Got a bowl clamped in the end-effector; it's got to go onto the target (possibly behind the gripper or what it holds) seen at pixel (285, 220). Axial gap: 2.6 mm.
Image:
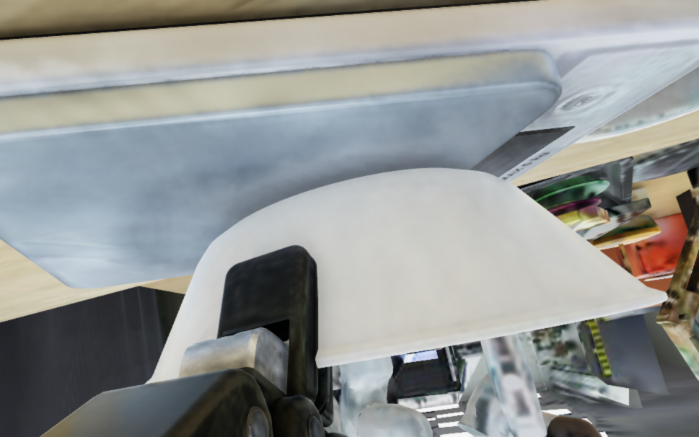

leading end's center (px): (341, 219)
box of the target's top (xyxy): [76, 78, 595, 283]
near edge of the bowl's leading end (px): (342, 176)
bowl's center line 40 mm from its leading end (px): (365, 326)
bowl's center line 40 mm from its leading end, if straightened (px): (365, 326)
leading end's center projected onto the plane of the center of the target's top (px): (340, 212)
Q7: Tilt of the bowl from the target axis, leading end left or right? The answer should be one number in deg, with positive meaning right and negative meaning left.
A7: 0
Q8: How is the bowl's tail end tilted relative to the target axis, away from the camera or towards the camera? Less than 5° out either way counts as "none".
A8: none
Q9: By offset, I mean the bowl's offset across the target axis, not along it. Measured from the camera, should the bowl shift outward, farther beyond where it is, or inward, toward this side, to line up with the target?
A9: Inward
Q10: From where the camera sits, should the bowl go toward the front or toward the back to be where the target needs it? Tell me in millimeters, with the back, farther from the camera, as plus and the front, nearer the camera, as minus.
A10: -5.8 mm
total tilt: 1°
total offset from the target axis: 20.6 mm
